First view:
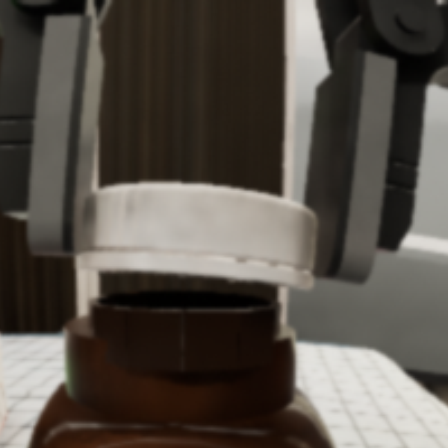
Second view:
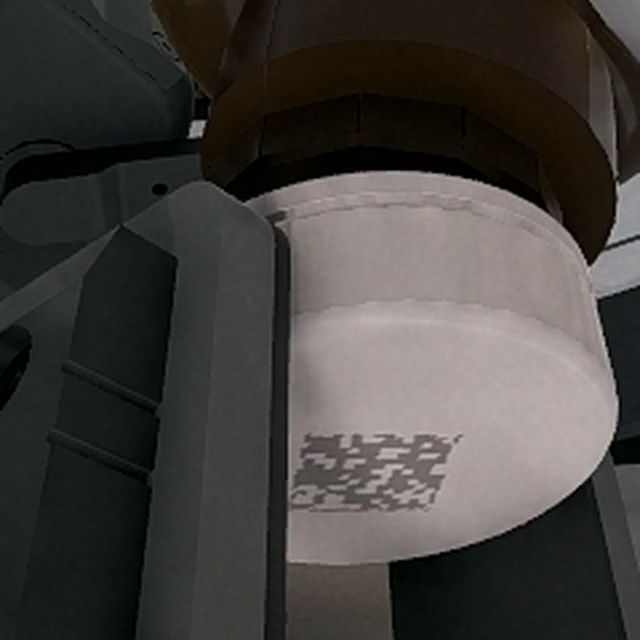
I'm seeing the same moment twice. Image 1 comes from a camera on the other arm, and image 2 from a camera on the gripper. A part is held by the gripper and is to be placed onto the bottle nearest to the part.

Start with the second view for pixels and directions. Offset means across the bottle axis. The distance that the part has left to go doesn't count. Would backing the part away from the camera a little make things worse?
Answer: Yes

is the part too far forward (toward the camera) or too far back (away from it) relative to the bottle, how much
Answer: too far back, 2.4 mm

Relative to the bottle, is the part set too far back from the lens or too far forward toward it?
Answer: Too far back from the lens, 2.4 mm.

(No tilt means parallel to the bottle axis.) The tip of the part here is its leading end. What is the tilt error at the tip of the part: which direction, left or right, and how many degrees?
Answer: Left, 6°

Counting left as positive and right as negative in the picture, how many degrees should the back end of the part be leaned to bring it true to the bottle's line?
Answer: 6°
